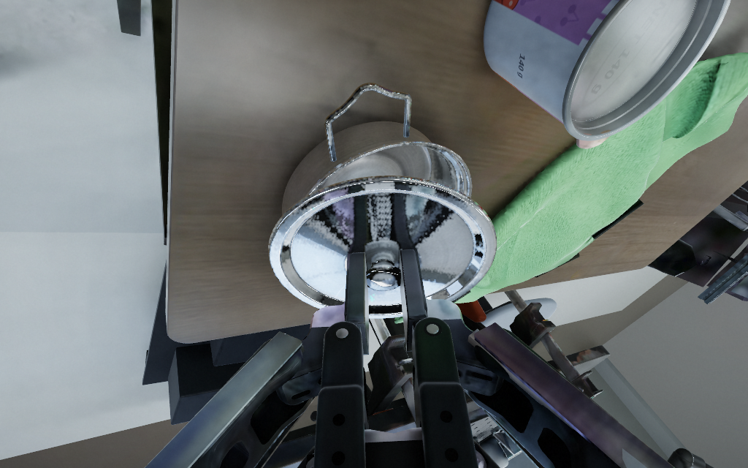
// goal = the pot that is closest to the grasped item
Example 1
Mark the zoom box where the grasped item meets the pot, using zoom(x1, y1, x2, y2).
zoom(170, 20, 550, 400)
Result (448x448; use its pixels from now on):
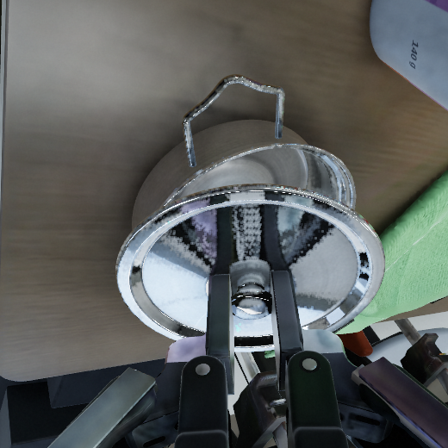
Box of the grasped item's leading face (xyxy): [136, 196, 364, 338]

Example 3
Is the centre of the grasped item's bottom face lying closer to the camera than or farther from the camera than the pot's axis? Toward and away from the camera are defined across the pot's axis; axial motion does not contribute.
Closer

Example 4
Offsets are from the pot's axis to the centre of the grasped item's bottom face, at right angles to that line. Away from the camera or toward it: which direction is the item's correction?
Away from the camera.
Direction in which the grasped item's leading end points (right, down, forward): [-0.03, -0.75, 0.66]
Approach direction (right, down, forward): [-0.40, -0.69, 0.60]
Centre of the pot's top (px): (252, 247)
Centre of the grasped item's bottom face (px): (250, 280)

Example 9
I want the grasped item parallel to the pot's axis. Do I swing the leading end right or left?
Left

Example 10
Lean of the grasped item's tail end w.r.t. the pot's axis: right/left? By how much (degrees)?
20° left
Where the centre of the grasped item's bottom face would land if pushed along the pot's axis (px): (230, 245)
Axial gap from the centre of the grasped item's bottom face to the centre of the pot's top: 19.5 mm
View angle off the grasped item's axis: 53°
